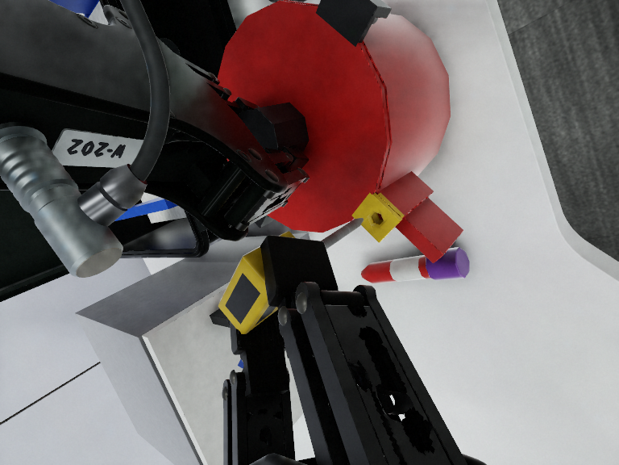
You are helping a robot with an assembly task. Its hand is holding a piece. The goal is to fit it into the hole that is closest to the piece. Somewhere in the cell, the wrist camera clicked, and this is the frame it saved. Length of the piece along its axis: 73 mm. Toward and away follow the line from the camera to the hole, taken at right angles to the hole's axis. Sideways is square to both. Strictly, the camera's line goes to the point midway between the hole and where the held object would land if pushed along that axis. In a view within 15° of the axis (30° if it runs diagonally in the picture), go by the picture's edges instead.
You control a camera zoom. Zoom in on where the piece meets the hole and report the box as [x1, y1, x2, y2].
[310, 150, 410, 250]
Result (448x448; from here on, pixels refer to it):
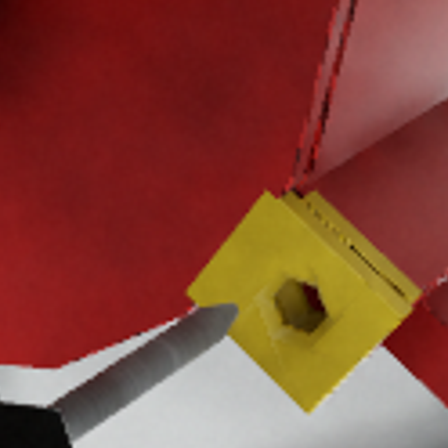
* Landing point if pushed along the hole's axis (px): (301, 261)
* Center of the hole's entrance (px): (293, 310)
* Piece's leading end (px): (233, 308)
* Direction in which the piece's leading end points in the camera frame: [0.61, -0.36, 0.71]
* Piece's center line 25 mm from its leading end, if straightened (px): (91, 406)
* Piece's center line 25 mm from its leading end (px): (93, 402)
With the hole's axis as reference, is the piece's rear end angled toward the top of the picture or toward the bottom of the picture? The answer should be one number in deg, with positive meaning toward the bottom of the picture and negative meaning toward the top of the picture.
-0.5
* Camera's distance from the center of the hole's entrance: 17.3 cm
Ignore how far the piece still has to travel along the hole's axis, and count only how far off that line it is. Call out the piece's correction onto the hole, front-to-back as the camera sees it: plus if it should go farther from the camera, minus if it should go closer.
+4.6 mm
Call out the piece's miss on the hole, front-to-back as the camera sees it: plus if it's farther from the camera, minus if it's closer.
-4.6 mm
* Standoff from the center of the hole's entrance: 14.3 mm
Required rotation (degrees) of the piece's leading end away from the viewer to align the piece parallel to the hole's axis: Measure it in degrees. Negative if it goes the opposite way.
-1.0
